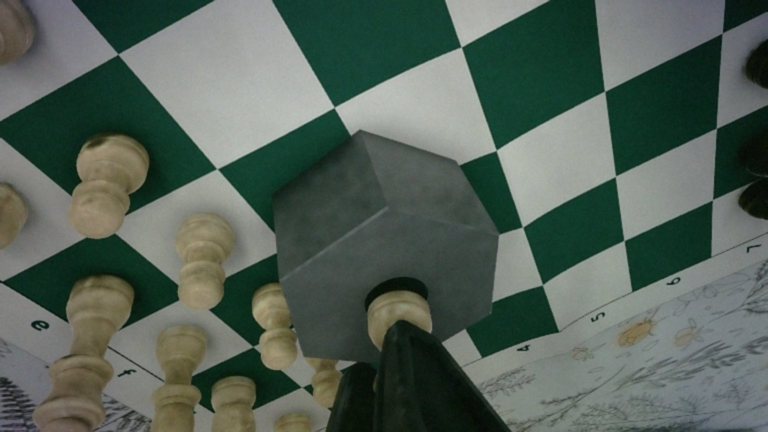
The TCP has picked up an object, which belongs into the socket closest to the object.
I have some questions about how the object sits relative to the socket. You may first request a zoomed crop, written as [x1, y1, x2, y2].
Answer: [340, 240, 450, 350]
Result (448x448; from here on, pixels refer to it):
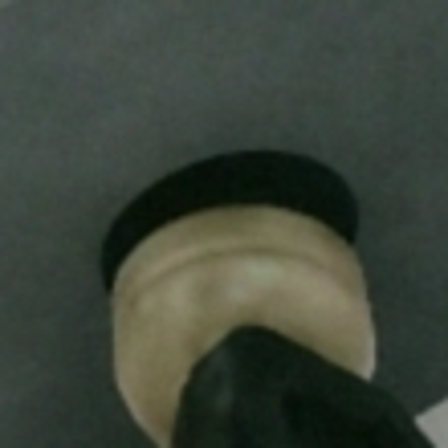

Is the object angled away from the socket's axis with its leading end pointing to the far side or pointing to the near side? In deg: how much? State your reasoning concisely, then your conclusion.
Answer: If it were straight, the object would be seen about 52° from end-on
It's seen about 46° from end-on
Its rear end leans 52 - 46 = 6° to the near side, so its leading end points to the far side
Final answer: Far side, 6°

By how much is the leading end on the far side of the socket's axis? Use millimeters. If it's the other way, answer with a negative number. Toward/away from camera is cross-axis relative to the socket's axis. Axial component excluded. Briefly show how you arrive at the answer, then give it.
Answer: Leading end at (238, 293), socket at (230, 244)
Gap along the axis ≈ 2.2 mm
Pushed straight in, it lands at (230, 268)
Its miss has a component of 22.8 px to the far side
Scale that way ≈ 9.38 px/mm
Offset = 22.8 / 9.38 = 2.4 mm
Final answer: 2.4

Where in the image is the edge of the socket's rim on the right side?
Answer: (357, 203)

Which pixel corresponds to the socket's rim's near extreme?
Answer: (204, 159)
